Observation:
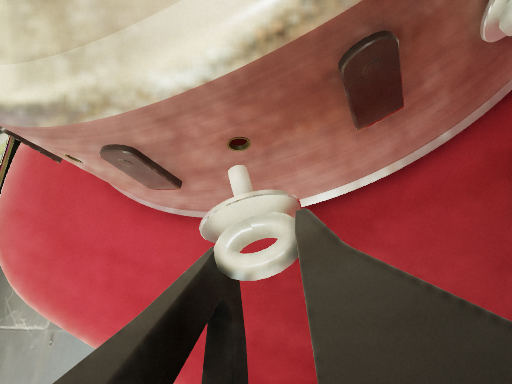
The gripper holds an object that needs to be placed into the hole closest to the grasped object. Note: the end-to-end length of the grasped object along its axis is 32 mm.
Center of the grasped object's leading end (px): [237, 170]
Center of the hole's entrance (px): [239, 144]
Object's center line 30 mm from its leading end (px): [265, 270]
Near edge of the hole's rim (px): [238, 139]
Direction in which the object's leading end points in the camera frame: [-0.26, -0.84, 0.48]
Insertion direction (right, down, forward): [-0.07, -0.89, 0.45]
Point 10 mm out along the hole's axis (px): [240, 171]
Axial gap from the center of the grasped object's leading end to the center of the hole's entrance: 14.5 mm
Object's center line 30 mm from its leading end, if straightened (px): [242, 276]
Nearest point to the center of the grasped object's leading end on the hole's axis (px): [241, 183]
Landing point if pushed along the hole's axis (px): [235, 129]
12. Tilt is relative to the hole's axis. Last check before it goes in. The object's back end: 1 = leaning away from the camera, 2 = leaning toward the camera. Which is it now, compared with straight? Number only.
2
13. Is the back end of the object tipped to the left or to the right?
right
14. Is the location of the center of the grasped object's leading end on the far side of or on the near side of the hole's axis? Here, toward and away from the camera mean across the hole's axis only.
Near side
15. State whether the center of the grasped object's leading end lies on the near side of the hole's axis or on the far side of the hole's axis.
Near side
